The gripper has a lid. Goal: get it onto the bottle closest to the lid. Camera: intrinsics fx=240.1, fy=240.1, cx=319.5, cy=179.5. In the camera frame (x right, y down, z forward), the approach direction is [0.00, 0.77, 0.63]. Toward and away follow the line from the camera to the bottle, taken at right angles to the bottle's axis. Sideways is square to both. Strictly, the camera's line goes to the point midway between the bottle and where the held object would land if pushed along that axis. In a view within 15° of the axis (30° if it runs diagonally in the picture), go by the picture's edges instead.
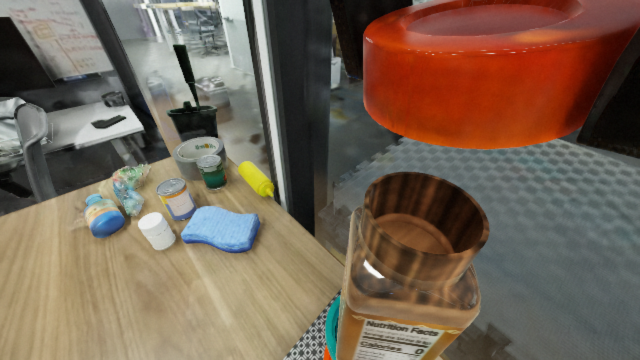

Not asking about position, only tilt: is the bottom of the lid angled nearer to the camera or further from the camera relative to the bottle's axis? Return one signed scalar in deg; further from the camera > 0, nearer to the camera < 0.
+8
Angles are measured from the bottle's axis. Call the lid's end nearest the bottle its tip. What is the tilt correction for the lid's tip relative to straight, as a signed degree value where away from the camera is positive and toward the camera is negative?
-8°
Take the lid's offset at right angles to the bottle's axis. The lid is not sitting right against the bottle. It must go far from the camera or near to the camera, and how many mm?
Near to the camera, by 2 mm.
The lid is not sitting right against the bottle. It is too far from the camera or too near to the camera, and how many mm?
Too far from the camera, by 2 mm.
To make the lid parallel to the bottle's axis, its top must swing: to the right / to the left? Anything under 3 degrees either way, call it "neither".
right
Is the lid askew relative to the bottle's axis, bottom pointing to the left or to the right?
right
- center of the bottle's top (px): (423, 207)
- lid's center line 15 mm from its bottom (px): (479, 14)
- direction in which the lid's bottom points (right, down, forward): [0.17, 0.72, 0.67]
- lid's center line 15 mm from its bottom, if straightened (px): (490, 12)
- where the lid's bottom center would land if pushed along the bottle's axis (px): (420, 202)
